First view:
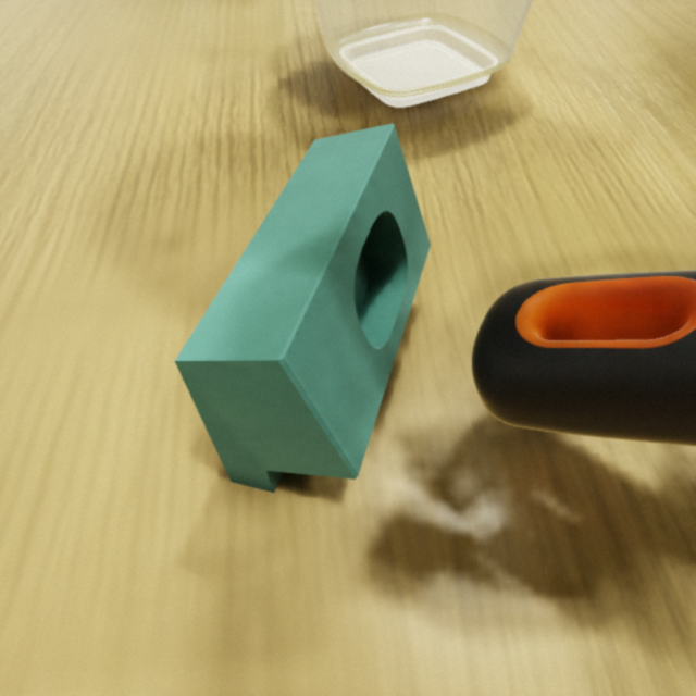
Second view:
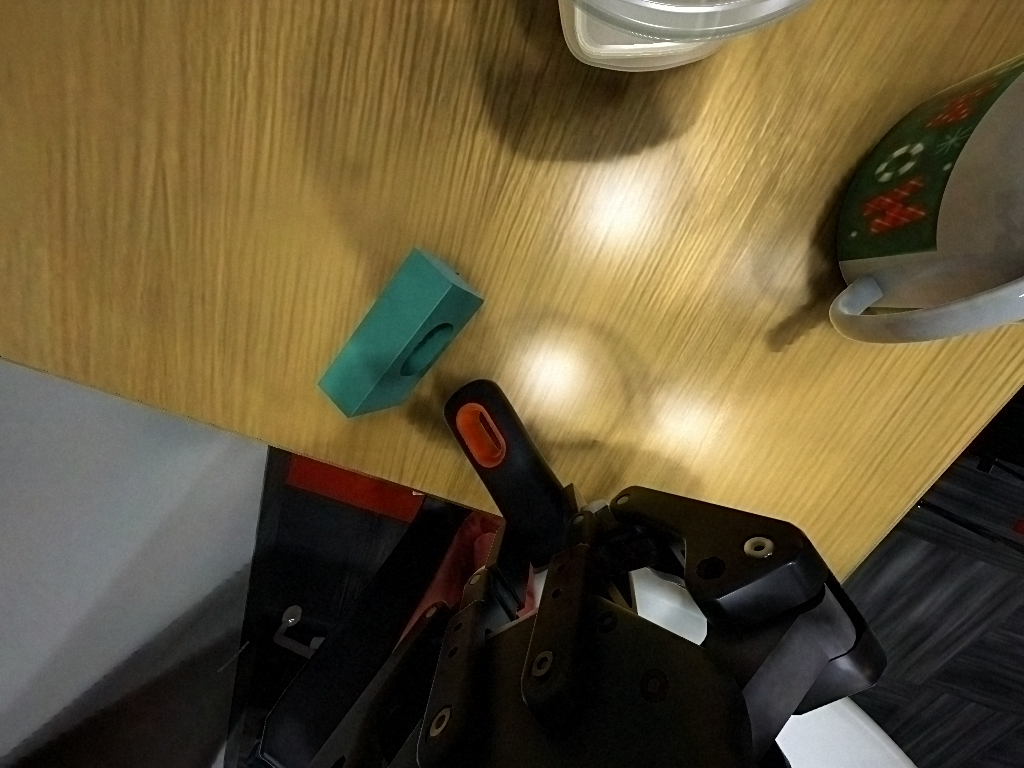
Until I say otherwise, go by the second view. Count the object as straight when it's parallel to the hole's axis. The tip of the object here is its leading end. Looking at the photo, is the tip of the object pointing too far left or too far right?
It's pointing too far right.
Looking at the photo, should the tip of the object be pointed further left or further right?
It should be pointed further left.
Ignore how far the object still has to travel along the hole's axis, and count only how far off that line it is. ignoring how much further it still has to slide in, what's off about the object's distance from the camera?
it's too far
